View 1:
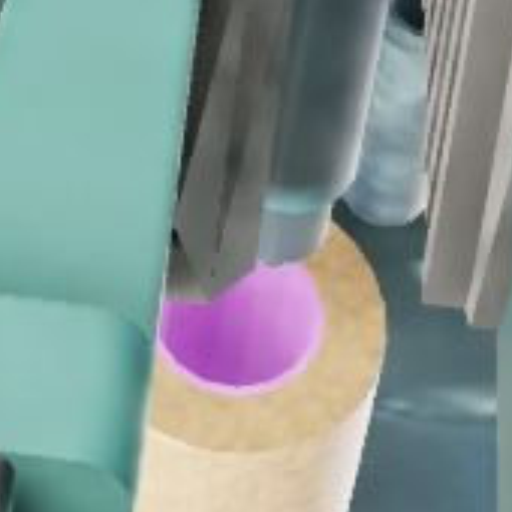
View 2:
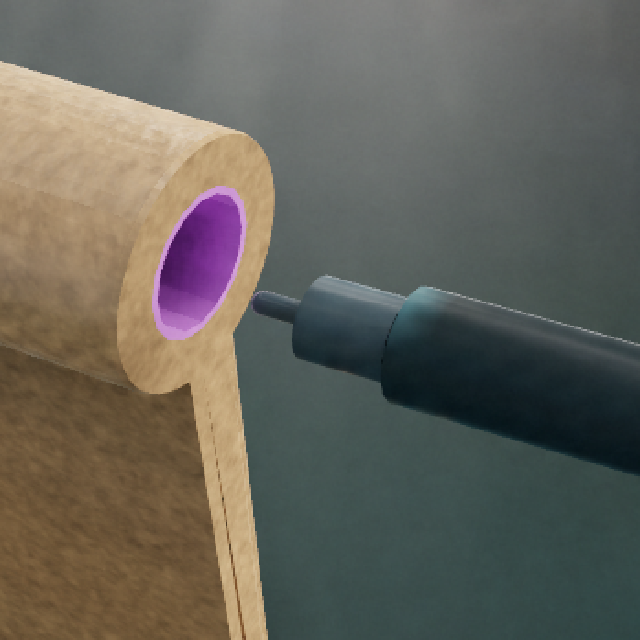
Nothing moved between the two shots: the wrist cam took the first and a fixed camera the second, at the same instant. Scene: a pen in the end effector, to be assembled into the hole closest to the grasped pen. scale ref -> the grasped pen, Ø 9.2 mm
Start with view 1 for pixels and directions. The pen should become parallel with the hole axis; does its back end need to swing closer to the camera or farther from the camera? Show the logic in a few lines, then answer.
If it were straight, the pen would be seen about 33° from end-on
It's seen about 31° from end-on
Its back end leans 33 - 31 = 2° closer to the camera, so its leading end points farther from the camera
Final answer: farther

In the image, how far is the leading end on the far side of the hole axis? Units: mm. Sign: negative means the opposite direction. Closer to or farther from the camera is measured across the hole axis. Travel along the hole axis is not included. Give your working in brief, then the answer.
View 1: leading end at (272, 262), hole at (234, 313)
View 2: leading end at (253, 300), hole at (201, 262)
Let g be the gap along the axis, d the offset away from view 1's camera, and s the offset to the right in view 1
s ≈ 2.0 mm
In view 1 it looks 3.8 mm out along the axis: 0.53 g + 0.85 d - 0.01 s = 3.8
In view 2 it looks 4.8 mm out along the axis: 0.88 g + 0.23 d - 0.41 s = 4.8
Solving: g = 6.2 mm, d = 0.6 mm
Final answer: 0.6

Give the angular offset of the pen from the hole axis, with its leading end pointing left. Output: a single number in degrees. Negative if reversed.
0
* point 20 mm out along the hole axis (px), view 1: (262, 152)
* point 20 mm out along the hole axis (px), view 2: (418, 331)
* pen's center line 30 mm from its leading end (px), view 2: (600, 398)
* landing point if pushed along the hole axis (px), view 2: (185, 278)
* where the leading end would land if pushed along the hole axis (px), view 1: (264, 311)
